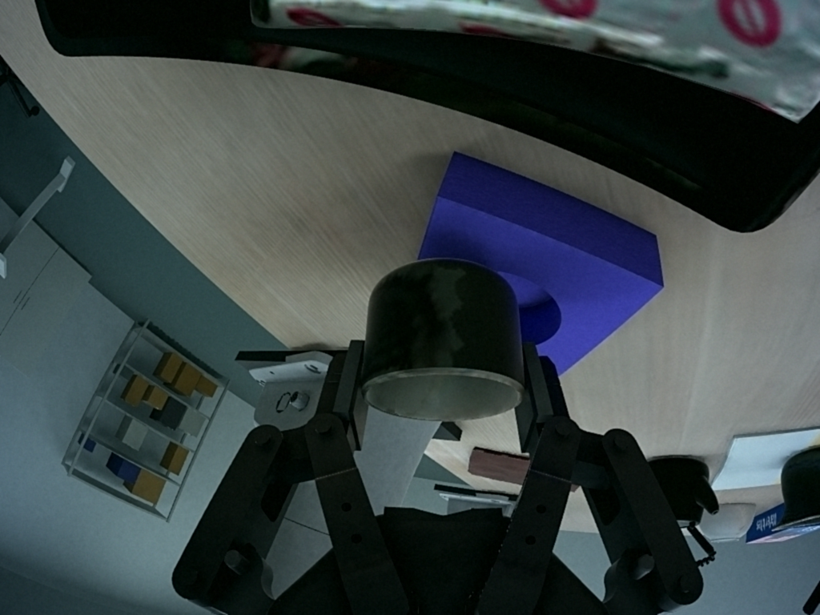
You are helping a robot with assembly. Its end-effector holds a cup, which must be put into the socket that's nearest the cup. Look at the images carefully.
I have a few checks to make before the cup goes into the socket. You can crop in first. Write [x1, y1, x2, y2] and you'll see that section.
[270, 0, 660, 390]
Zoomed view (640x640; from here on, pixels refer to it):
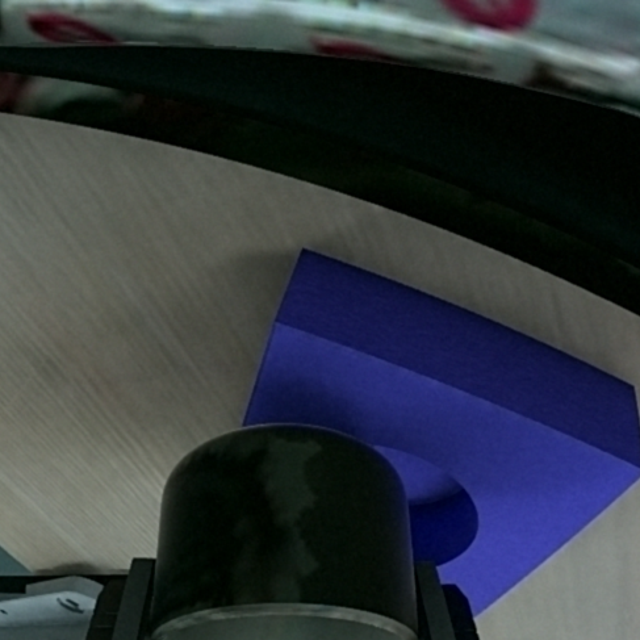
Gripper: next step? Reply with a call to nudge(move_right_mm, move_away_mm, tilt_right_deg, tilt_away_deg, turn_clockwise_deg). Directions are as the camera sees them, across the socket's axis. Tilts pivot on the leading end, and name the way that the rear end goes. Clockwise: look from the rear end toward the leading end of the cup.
nudge(24.0, 25.4, -14, -3, 0)
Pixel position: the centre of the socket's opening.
(371, 515)
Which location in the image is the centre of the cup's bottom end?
(284, 483)
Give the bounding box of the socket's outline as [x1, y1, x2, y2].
[266, 443, 478, 571]
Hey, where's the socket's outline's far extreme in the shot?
(353, 567)
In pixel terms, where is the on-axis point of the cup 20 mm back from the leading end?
(284, 558)
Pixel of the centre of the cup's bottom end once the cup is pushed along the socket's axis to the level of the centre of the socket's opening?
(297, 439)
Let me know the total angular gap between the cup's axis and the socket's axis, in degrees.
14.3
